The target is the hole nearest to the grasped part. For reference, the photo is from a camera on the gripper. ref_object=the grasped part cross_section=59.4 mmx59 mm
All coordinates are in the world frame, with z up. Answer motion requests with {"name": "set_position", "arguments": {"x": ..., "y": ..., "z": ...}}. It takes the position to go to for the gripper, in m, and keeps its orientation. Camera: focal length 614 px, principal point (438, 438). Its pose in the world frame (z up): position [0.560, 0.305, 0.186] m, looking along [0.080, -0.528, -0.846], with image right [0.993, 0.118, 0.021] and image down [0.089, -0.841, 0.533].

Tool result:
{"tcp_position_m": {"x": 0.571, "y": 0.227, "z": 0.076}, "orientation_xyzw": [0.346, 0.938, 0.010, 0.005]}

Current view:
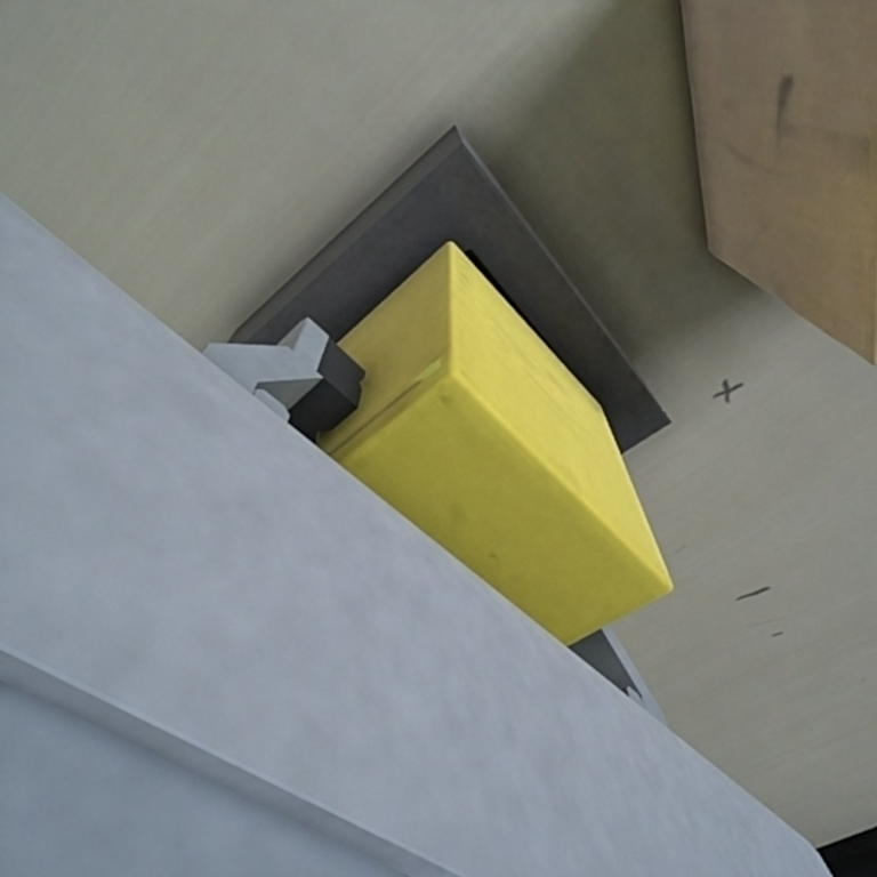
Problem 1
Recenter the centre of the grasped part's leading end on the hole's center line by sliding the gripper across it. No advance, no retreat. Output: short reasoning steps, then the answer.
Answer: Now at {"x": 0.571, "y": 0.227, "z": 0.076}
Move by {"x": 0.004, "y": -0.005, "z": 0.000}
x: 0.571 + 0.004 = 0.575
y: 0.227 - 0.005 = 0.222
z: 0.076 + 0.000 = 0.076
So: {"name": "set_position", "arguments": {"x": 0.575, "y": 0.222, "z": 0.076}}
